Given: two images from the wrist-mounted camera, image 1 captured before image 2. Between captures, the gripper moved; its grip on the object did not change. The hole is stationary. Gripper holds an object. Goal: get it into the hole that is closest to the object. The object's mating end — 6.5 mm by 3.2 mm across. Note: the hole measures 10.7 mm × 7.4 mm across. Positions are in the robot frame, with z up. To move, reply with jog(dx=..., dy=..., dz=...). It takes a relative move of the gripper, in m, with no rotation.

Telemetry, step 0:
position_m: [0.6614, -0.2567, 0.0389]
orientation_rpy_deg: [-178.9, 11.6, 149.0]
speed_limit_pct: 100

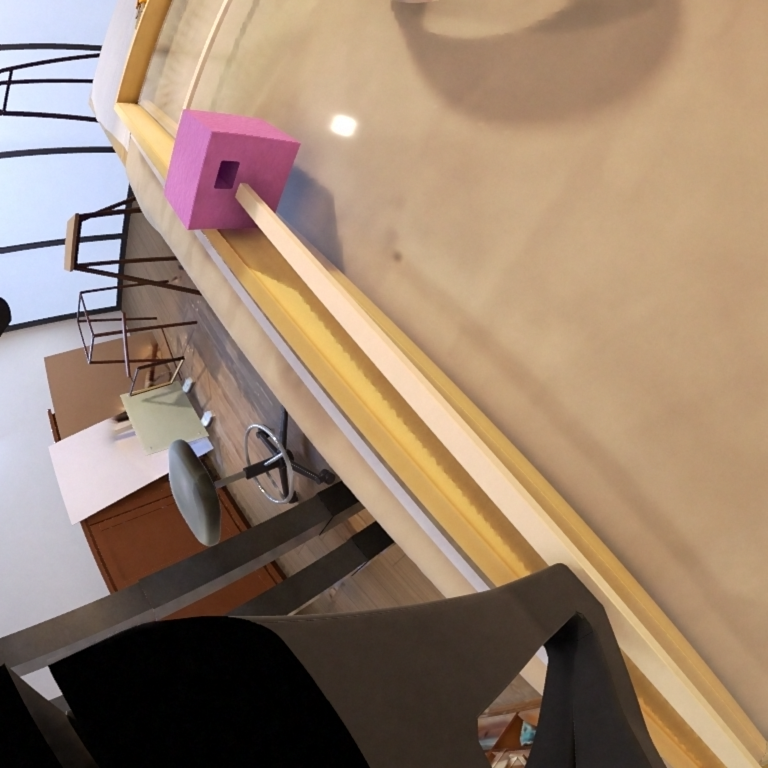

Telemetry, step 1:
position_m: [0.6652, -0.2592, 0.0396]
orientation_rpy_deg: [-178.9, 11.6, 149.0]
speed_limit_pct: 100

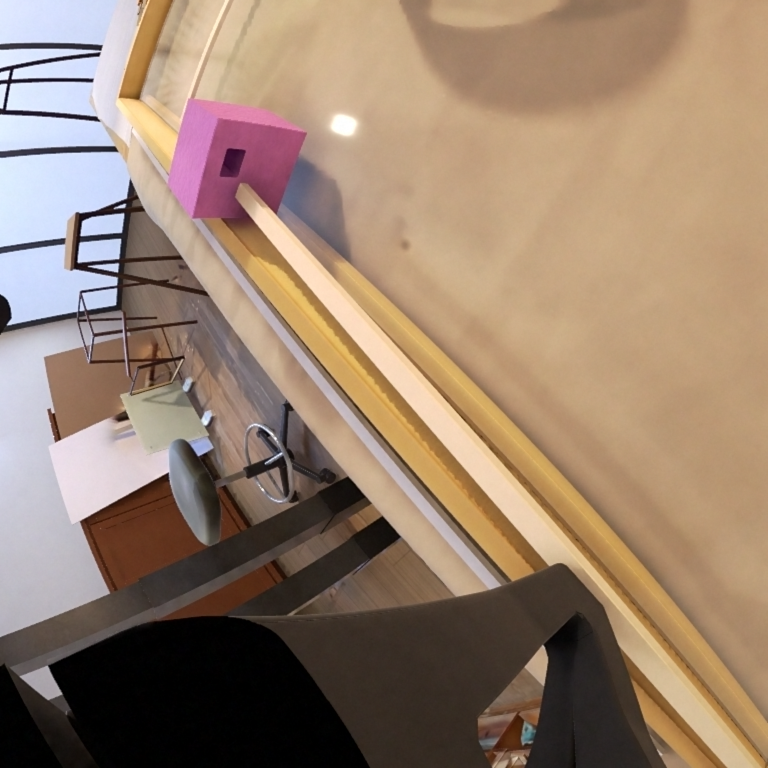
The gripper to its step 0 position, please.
jog(dx=-0.0038, dy=0.0025, dz=-0.0007)

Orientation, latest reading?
[-178.9, 11.6, 149.0]

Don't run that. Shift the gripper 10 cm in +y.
jog(dx=0.0000, dy=0.1000, dz=0.0000)
